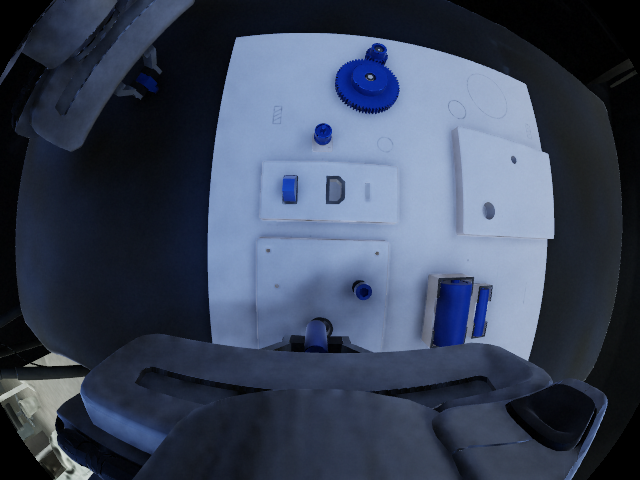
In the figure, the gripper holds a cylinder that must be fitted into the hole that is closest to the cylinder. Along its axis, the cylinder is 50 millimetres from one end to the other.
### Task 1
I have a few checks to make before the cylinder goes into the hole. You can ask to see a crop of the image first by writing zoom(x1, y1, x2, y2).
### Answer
zoom(260, 280, 360, 380)
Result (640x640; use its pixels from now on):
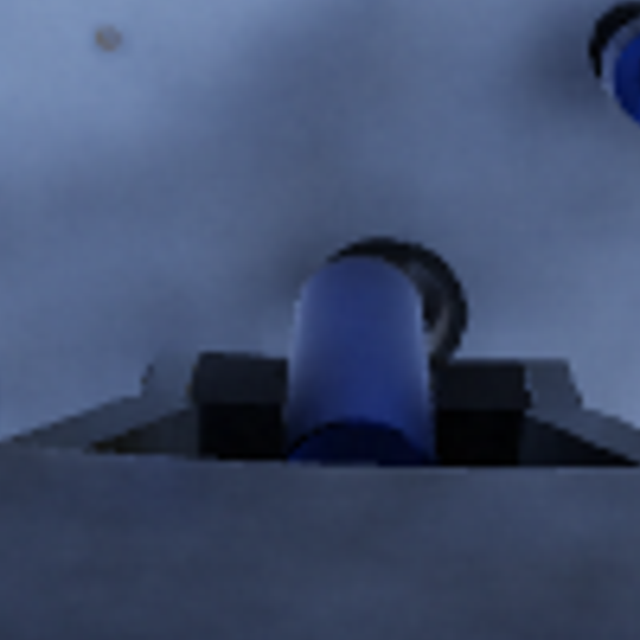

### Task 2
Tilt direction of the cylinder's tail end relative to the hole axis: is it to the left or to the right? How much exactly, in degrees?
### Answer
0°

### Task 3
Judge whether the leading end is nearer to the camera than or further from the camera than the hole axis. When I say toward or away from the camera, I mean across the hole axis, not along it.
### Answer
Nearer

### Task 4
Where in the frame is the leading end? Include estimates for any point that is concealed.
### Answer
(358, 312)

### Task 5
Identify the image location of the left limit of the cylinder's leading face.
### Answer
(295, 314)

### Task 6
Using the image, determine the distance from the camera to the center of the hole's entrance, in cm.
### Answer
21.6 cm

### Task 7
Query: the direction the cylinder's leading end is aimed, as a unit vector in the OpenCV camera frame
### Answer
[-0.01, -0.01, 1.00]

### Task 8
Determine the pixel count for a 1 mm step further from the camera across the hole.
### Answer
6.8

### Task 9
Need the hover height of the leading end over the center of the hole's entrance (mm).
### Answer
8.2 mm

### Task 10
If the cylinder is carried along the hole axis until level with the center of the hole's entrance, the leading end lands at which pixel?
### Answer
(358, 289)

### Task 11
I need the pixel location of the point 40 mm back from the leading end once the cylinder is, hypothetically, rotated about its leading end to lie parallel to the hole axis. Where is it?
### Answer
(360, 451)
